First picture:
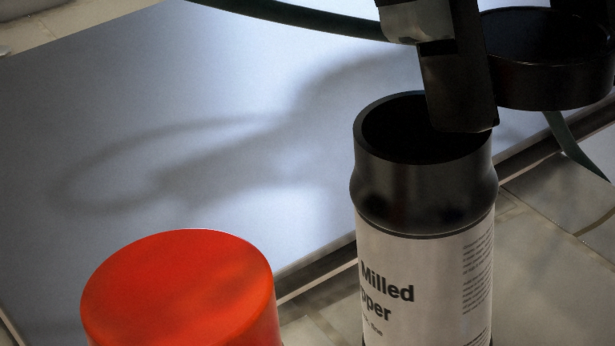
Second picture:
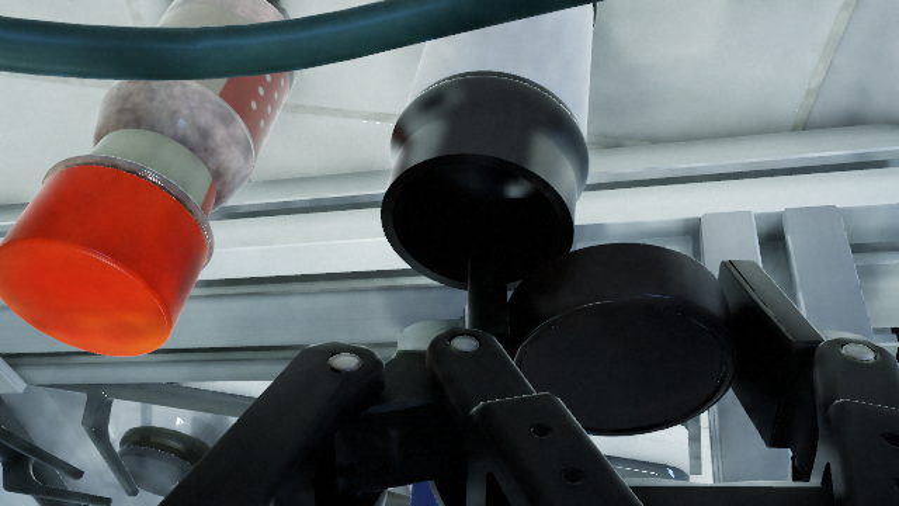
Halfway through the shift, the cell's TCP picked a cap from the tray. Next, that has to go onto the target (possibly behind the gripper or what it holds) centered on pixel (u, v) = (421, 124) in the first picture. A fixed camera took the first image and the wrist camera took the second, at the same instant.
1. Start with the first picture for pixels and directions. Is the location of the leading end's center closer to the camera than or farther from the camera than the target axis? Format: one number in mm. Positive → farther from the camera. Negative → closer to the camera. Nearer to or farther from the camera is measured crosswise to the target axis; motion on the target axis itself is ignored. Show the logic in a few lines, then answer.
The first picture: leading end at [531, 77], target at [421, 124]
The second picture: leading end at [613, 320], target at [475, 229]
Let g be the gap along the axis, d the offset away from the first picture's camera, and s the offset to the right in the first picture
s ≈ 30.6 mm
In the first picture it looks 12.8 mm out along the axis: 0.84 g + 0.53 d - 0.03 s = 12.8
In the second picture it looks 13.5 mm out along the axis: 0.72 g - 0.56 d + 0.41 s = 13.5
Solving: g = 9.6 mm, d = 10.7 mm
=> +10.7

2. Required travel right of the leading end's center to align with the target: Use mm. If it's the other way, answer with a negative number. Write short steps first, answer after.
Leading end at [531, 77], target at [421, 124]
Gap along the axis ≈ 9.6 mm
Pushed straight on, it lands at [529, 106]
Its miss has a component of 107.1 px right
Scale that way ≈ 3.5 px/mm
Offset = 107.1 / 3.5 = 30.6 mm
=> -30.6

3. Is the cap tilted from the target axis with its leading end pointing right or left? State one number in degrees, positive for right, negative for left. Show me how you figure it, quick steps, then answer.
Leading end at [531, 77]
10 mm back along its center line: [534, 45]
If it were straight, that would be at [533, 46]
The difference has a component of 1.5 px right
At about 3.65 px/mm, that's 1.5 / 3.65 = 0.4 mm
Its back end leans asin(0.4 / 10) = 2° that way, so its leading end points left
=> -2

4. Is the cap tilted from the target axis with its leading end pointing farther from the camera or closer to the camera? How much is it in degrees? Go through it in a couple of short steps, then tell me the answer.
If it were straight, the cap would be seen about 60° from end-on
It's seen about 66° from end-on
Its back end leans 66 - 60 = 6° farther from the camera, so its leading end points closer to the camera
=> 6° closer
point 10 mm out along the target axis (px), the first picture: [421, 95]
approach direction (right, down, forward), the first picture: [0.08, 0.82, 0.57]
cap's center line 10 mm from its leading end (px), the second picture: [618, 359]
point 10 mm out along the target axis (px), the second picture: [469, 265]
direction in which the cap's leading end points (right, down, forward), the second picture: [0.05, -0.70, 0.71]
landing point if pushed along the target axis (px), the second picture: [613, 285]
